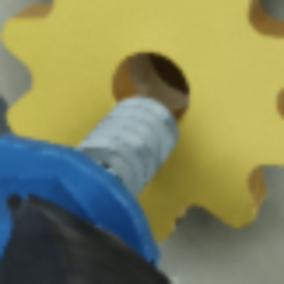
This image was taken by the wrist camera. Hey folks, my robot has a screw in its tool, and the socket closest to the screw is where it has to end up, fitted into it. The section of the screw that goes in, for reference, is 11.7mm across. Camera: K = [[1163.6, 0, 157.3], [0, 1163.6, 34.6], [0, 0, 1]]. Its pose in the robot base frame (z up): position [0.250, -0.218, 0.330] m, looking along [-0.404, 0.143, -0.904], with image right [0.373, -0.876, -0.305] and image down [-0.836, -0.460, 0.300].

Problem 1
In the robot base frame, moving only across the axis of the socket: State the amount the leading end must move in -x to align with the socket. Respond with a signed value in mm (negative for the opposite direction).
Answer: -4.3

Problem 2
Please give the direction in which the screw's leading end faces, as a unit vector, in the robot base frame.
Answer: [0.01, 0.00, -1.00]

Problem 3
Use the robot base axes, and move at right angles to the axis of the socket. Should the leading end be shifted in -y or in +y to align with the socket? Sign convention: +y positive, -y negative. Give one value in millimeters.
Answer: 2.6

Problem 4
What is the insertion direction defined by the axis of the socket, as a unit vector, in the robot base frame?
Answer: [0.00, 0.00, -1.00]

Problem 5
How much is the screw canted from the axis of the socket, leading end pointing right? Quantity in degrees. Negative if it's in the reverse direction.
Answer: 0.2

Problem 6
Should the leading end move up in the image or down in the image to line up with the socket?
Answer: Up

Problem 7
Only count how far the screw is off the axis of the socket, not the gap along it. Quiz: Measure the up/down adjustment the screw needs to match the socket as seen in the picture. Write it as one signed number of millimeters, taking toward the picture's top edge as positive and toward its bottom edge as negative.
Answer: +5.0 mm
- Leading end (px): [149, 126]
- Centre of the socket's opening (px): [150, 91]
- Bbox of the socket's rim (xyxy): [111, 52, 189, 129]
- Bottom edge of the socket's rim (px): [150, 129]
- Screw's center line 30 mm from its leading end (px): [80, 208]
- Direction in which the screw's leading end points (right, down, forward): [0.31, -0.31, 0.90]
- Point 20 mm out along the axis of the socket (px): [107, 137]
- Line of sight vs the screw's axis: 29.6°
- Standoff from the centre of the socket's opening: 2.7 mm
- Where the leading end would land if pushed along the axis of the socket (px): [154, 120]
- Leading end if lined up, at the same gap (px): [144, 96]
